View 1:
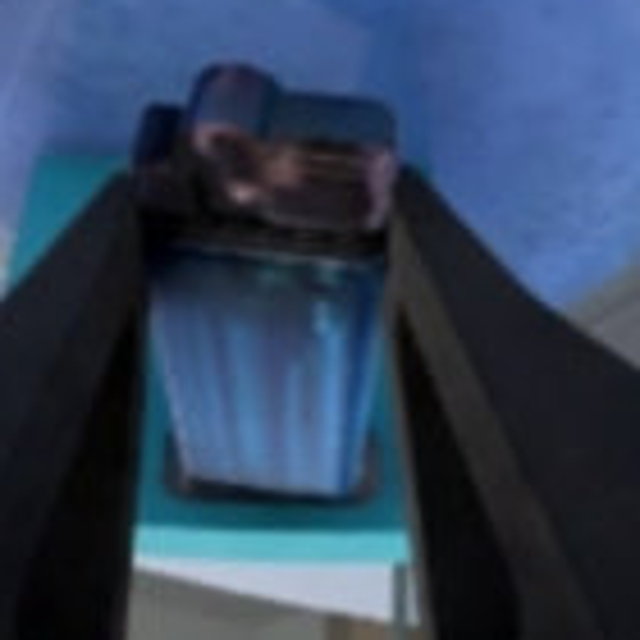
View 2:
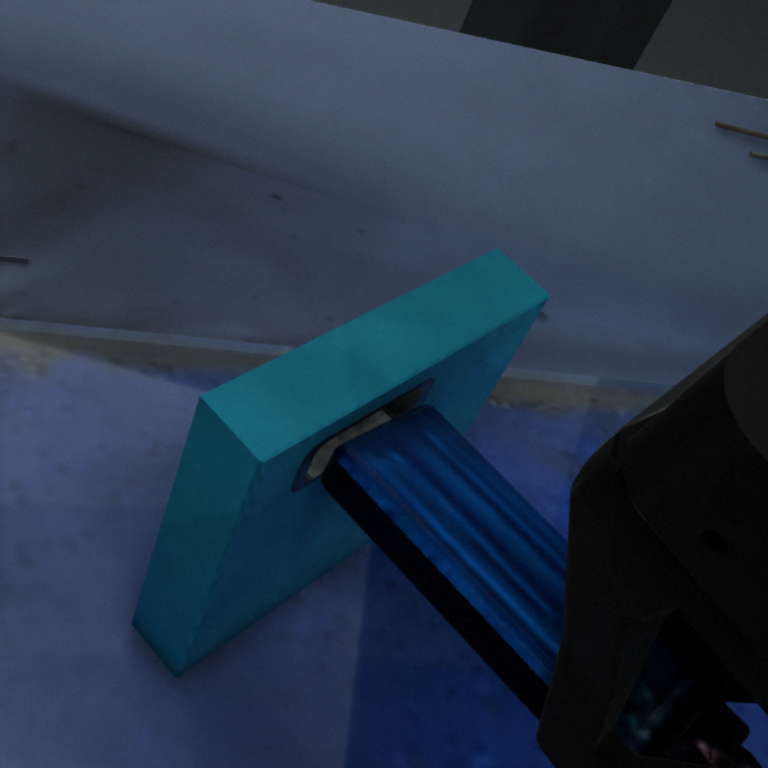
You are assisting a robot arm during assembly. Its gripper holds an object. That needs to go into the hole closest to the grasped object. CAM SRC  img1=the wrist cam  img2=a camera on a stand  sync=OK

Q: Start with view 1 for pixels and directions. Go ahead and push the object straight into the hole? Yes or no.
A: No. Turn the object 7 degrees counterclockwise, as seen from its back end. Then slide it straight in.

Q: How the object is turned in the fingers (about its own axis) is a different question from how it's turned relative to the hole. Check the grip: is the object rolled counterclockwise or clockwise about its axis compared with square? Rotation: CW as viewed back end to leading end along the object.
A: clockwise
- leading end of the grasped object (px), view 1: (270,462)
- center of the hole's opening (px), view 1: (272,464)
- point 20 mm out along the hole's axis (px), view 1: (270,411)
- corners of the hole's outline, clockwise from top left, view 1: (185,428), (362,433), (363,498), (179,493)
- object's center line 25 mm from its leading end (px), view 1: (269,394)
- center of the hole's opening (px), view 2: (365,433)
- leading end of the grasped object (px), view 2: (371,436)
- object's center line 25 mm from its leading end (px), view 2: (466,535)
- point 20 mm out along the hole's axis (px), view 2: (441,511)
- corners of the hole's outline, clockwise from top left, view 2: (318,446), (427,382), (406,421), (300,486)
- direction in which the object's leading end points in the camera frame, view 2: [-0.67, -0.67, 0.32]
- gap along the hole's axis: 1.3 mm
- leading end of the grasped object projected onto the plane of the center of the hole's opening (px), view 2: (366,431)
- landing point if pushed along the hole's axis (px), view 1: (270,466)

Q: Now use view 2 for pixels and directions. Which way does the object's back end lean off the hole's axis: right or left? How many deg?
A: 0 degrees
